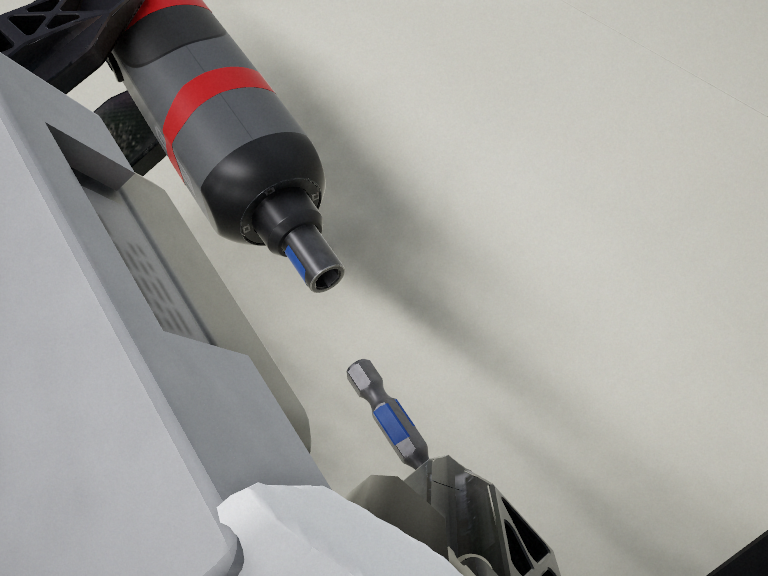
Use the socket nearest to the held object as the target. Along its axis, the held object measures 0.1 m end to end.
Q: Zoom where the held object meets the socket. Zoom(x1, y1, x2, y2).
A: zoom(230, 240, 480, 490)
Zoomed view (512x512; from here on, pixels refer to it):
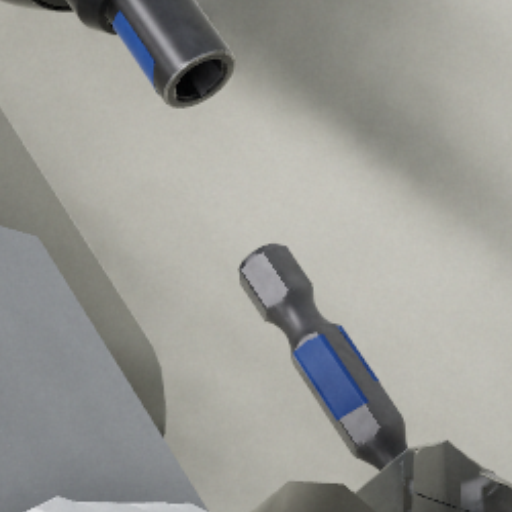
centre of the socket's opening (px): [200, 80]
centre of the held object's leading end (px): [258, 257]
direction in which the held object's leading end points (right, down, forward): [-0.53, -0.73, 0.43]
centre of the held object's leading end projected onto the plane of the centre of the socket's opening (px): [163, 116]
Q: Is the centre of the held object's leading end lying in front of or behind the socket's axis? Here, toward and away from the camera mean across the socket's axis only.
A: behind
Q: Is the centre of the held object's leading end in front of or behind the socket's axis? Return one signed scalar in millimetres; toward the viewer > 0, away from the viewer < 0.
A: -2.2
